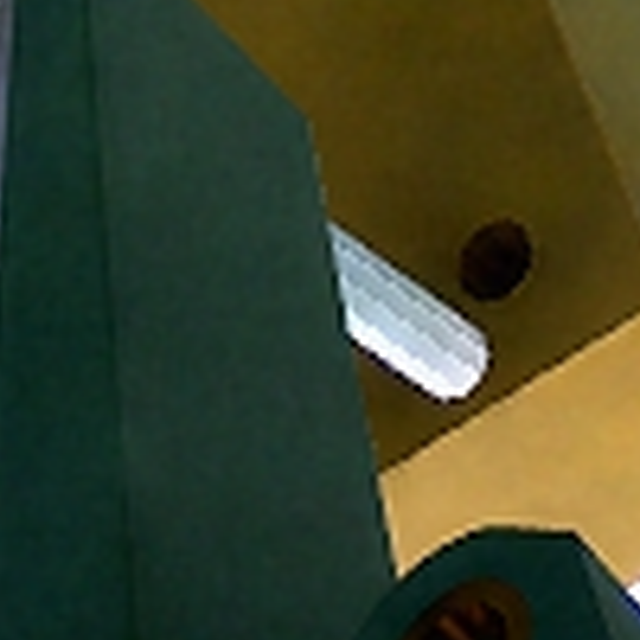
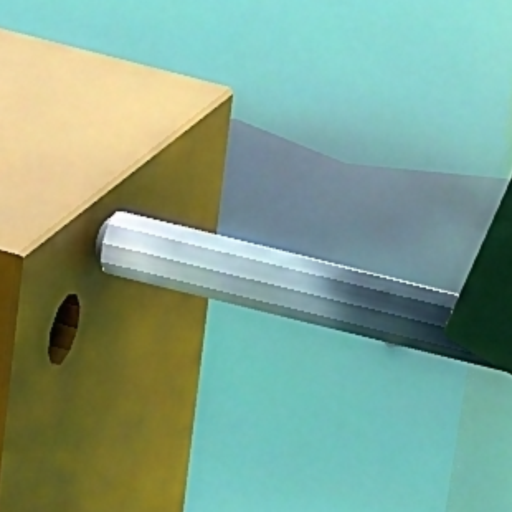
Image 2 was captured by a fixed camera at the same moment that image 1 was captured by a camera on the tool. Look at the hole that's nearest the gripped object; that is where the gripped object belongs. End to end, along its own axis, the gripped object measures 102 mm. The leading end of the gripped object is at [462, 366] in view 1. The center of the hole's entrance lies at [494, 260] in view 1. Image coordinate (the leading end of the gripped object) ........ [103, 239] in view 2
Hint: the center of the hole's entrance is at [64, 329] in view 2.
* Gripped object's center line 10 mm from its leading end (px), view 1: [386, 312]
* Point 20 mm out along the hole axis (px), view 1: [340, 142]
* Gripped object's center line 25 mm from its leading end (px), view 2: [373, 306]
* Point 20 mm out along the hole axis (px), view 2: [280, 387]
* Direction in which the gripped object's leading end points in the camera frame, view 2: [-0.93, -0.23, 0.29]
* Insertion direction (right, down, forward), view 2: [-0.93, -0.24, 0.27]
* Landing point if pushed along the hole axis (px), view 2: [94, 237]
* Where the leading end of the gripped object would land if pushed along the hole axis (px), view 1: [468, 370]

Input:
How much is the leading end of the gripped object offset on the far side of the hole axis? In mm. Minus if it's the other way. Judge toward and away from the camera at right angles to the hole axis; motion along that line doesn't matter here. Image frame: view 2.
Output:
+1.4

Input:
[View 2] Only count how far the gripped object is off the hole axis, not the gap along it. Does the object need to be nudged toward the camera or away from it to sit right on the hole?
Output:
Toward it

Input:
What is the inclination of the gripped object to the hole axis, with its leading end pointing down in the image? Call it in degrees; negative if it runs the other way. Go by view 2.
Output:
+1

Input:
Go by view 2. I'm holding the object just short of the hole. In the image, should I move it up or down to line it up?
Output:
down
